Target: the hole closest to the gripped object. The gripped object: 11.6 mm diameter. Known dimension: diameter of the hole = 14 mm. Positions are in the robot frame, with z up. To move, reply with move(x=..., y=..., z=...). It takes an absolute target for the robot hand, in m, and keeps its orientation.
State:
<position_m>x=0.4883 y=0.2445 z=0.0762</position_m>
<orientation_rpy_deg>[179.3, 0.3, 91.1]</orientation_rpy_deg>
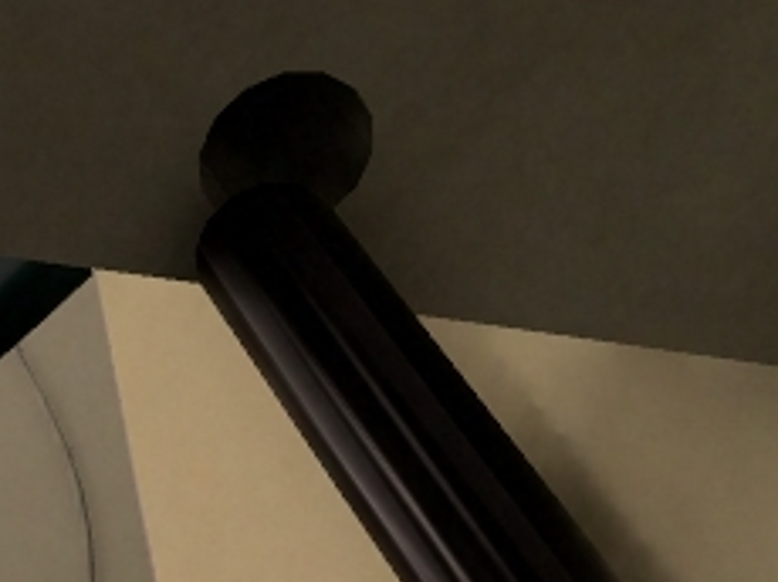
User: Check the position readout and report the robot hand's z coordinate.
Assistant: 0.0762
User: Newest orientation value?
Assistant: [179.3, 0.3, 91.1]
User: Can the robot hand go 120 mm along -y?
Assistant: move(x=0.4883, y=0.1245, z=0.0762)
